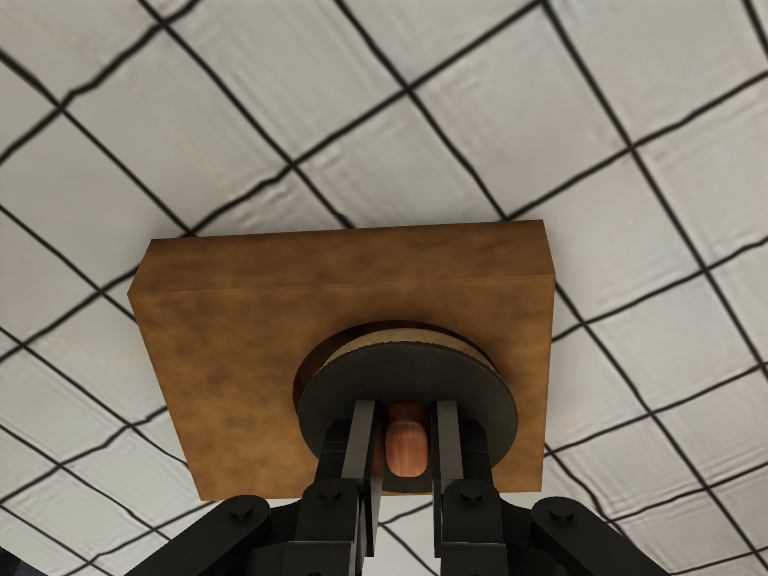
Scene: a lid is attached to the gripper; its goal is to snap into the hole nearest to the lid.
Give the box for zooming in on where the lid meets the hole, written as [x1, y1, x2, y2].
[190, 116, 650, 576]
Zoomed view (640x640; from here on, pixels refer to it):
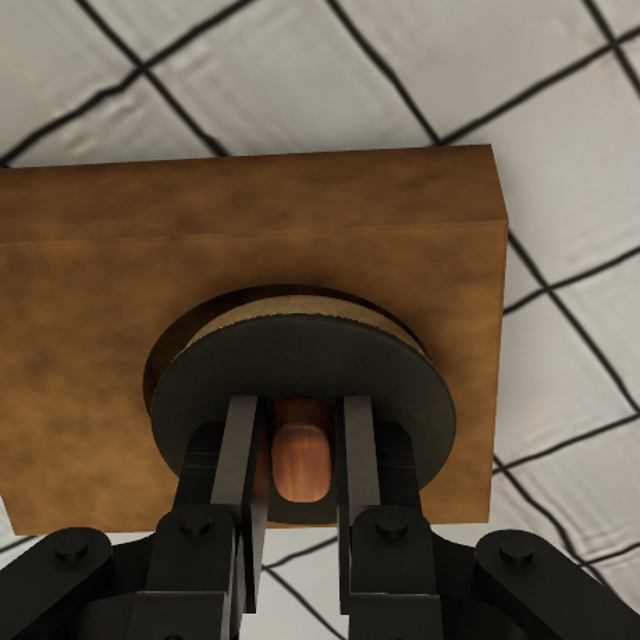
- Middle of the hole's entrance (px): x=289, y=395
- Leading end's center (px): x=303, y=389
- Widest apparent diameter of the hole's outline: 294 px
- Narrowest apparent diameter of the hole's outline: 206 px
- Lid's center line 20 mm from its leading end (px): x=301, y=466
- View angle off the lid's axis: 46 deg
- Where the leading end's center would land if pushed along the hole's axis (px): x=303, y=378
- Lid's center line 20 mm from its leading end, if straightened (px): x=303, y=466
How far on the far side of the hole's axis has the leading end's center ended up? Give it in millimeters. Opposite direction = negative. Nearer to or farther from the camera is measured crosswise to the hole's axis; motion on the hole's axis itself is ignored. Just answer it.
-5.1
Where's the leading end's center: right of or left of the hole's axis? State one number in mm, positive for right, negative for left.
+3.0
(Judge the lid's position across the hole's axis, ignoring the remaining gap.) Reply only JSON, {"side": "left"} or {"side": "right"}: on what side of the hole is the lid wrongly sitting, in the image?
{"side": "right"}
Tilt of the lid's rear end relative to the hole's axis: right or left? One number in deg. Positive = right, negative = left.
-1
